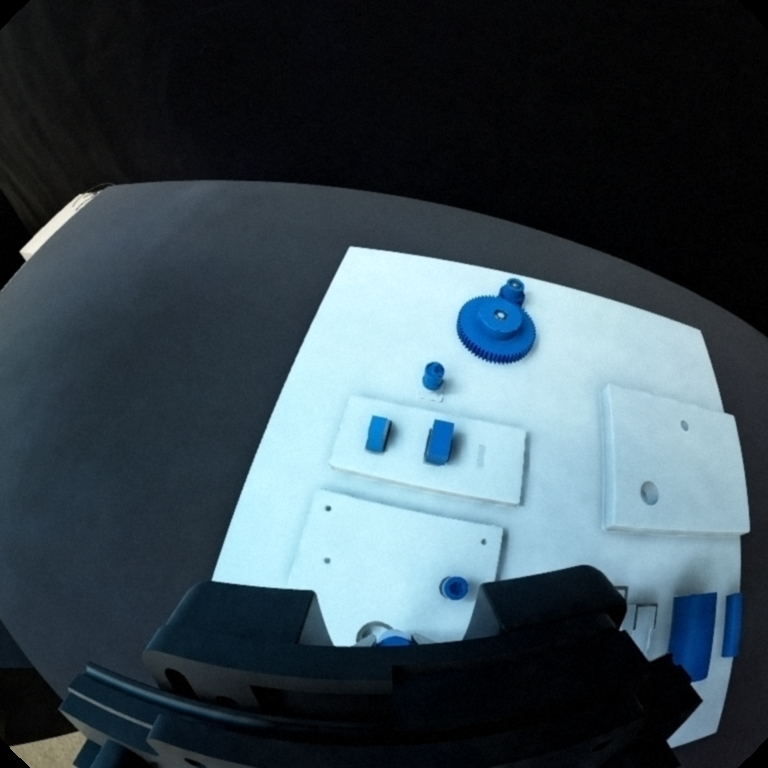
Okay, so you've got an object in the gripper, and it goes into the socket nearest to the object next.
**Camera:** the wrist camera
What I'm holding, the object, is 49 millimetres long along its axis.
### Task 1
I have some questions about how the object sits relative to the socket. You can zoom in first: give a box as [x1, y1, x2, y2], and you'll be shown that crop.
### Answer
[340, 600, 460, 720]
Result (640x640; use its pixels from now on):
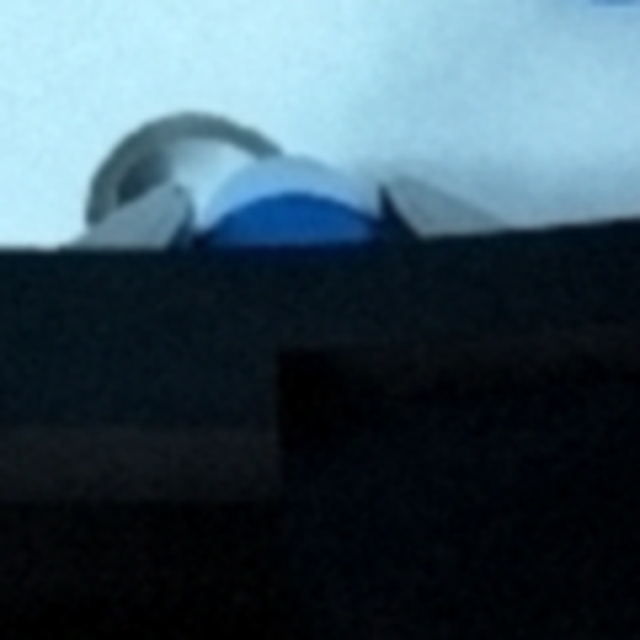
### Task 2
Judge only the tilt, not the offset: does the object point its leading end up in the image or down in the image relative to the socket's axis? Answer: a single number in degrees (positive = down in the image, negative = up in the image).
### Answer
4
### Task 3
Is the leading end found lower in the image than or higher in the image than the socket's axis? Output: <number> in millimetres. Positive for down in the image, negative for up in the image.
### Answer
-1
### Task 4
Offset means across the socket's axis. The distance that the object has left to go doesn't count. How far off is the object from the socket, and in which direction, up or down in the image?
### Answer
1 mm up
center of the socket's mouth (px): (197, 217)
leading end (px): (287, 233)
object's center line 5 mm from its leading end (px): (287, 239)
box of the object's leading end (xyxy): [200, 155, 373, 312]
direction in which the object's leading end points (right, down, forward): [0.02, 0.58, 0.81]
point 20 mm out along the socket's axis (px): (190, 251)
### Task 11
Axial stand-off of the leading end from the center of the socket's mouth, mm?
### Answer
Unclear when looking along the axis: about 10 to 32 mm. A look from the side would help.
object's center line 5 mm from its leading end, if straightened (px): (287, 243)
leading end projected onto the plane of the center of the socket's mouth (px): (284, 208)
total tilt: 4°
